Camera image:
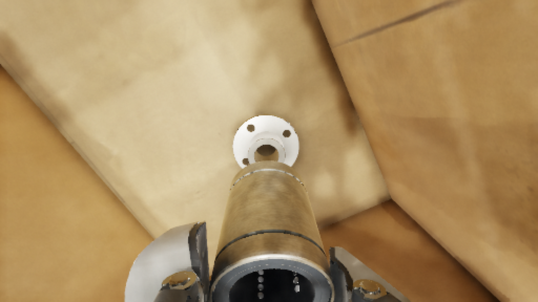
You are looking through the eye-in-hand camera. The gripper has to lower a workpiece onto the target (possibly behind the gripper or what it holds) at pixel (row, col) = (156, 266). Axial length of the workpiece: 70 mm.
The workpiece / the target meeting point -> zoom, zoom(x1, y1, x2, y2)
zoom(200, 52, 450, 302)
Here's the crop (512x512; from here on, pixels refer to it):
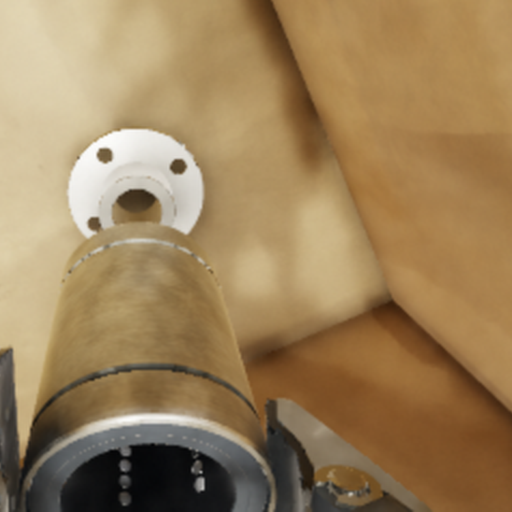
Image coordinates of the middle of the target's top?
x=136, y=213
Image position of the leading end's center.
x=139, y=289
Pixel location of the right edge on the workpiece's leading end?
x=216, y=284
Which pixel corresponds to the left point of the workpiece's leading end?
x=61, y=293
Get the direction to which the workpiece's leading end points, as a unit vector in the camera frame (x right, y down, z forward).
[-0.03, -0.45, 0.89]
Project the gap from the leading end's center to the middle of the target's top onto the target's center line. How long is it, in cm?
2.38 cm
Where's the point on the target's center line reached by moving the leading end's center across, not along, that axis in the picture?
x=138, y=239
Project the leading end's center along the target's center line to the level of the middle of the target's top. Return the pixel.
x=137, y=257
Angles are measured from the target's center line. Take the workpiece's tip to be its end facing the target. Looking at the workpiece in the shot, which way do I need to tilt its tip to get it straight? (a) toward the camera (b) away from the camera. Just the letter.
b
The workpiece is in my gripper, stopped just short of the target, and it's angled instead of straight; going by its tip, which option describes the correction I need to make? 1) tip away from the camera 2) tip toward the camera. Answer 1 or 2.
1
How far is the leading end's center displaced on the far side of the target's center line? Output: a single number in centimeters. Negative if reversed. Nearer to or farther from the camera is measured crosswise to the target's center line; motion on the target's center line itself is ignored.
1.78
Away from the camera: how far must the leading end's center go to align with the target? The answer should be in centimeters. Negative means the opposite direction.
-1.78
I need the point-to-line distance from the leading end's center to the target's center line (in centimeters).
1.79 cm
